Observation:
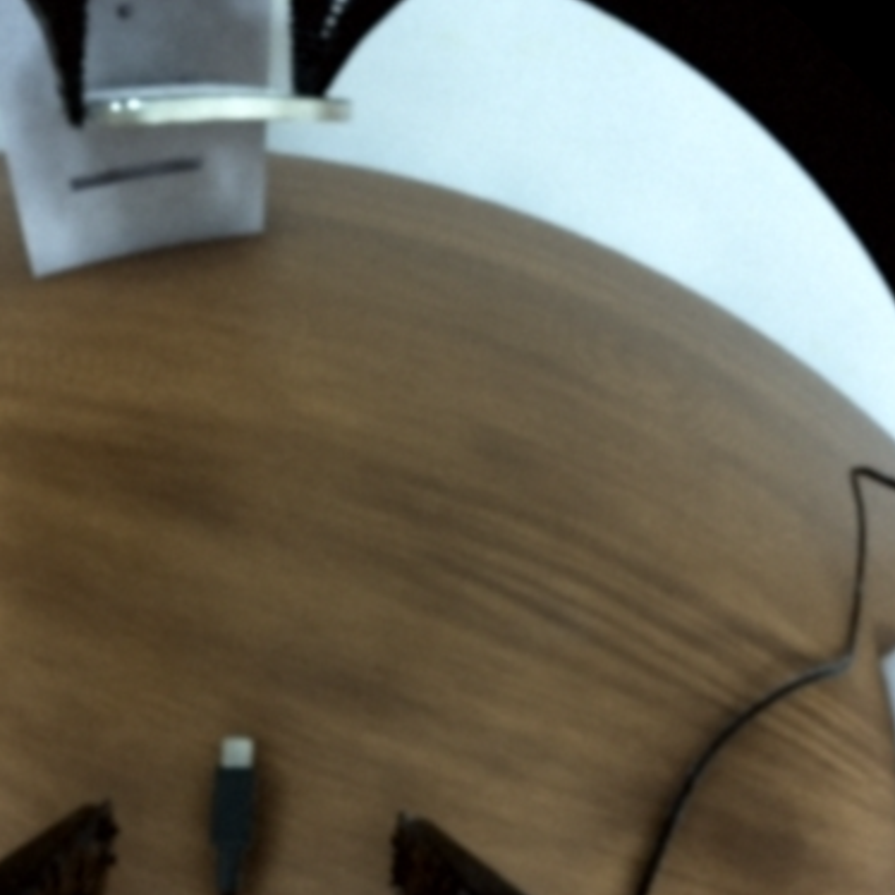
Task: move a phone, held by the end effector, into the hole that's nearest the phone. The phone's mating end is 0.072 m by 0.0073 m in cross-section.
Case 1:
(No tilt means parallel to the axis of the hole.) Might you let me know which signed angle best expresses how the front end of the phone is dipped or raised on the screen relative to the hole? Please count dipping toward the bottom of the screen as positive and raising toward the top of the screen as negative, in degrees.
+6°
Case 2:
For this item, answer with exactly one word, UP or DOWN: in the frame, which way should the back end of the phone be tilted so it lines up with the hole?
DOWN
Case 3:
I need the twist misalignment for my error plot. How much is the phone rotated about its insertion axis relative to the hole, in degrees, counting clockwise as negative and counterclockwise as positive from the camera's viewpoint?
-3°
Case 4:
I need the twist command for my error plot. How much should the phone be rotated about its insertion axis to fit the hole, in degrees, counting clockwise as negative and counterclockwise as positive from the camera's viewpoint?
3°
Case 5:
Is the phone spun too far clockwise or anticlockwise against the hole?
clockwise
